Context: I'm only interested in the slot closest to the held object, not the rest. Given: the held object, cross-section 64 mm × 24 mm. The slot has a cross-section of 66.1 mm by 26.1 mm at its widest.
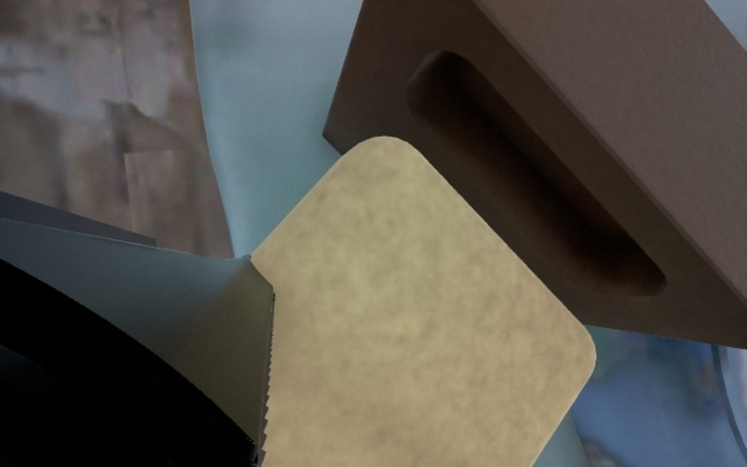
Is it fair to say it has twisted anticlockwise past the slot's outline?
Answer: No
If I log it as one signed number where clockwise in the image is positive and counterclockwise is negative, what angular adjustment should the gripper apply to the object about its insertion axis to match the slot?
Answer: -8°
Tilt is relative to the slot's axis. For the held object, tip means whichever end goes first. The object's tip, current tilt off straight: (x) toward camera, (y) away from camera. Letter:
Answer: x
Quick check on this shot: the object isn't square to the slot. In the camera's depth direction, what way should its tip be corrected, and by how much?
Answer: Away from the camera, 4°
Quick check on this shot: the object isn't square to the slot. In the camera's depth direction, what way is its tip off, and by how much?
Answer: Toward the camera, 4°
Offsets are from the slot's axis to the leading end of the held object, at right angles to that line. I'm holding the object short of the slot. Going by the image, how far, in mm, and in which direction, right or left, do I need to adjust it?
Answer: 1 mm, left
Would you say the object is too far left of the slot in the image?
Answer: No
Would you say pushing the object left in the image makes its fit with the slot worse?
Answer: No
